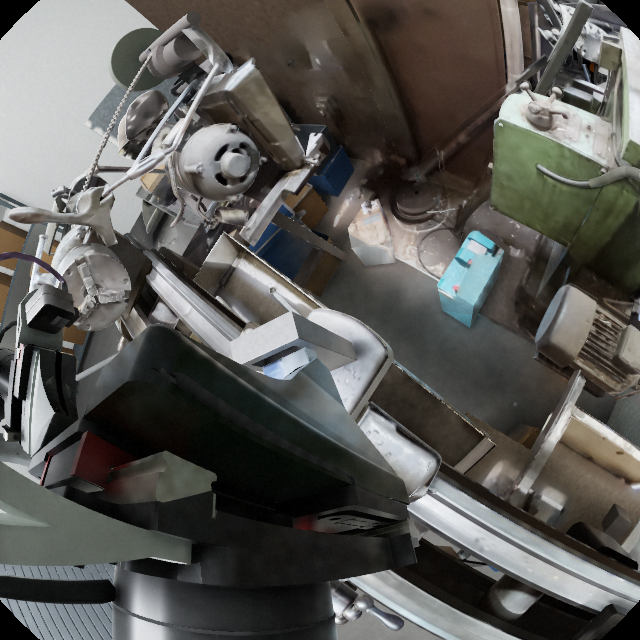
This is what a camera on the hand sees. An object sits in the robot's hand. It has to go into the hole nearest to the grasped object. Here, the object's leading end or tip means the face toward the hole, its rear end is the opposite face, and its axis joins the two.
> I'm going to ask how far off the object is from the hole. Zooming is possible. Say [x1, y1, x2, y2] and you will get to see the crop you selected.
[210, 300, 340, 430]
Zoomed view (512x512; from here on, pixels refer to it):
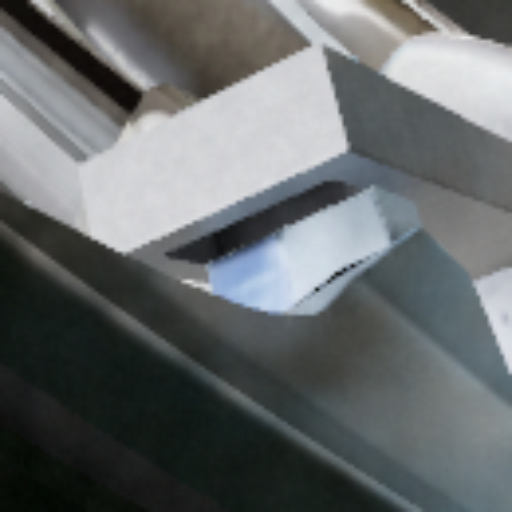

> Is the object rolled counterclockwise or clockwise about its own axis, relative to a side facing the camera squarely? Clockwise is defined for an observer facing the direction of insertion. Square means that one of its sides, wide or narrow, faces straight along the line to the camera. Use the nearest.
Counterclockwise

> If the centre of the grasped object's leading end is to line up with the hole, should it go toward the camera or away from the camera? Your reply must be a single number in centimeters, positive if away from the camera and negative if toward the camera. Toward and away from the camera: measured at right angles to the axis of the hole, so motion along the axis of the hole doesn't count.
0.13

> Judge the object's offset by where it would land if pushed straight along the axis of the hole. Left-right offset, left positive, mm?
-5.1 mm

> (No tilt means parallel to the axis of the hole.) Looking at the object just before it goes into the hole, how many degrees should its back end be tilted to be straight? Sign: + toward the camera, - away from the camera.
-2°

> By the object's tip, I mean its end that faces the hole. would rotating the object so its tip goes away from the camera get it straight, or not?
no

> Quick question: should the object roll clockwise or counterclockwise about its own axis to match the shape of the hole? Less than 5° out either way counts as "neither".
neither
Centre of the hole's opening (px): (271, 226)
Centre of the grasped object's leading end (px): (310, 233)
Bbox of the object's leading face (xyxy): [201, 184, 418, 275]
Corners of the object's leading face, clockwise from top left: (201, 262), (372, 184), (418, 203), (256, 275)
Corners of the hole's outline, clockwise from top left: (159, 256), (332, 178), (385, 196), (220, 267)
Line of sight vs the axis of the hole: 72°
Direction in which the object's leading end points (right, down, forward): [-0.28, -0.86, 0.41]
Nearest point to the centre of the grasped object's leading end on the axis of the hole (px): (276, 244)
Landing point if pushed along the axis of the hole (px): (305, 215)
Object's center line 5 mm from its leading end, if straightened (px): (318, 266)
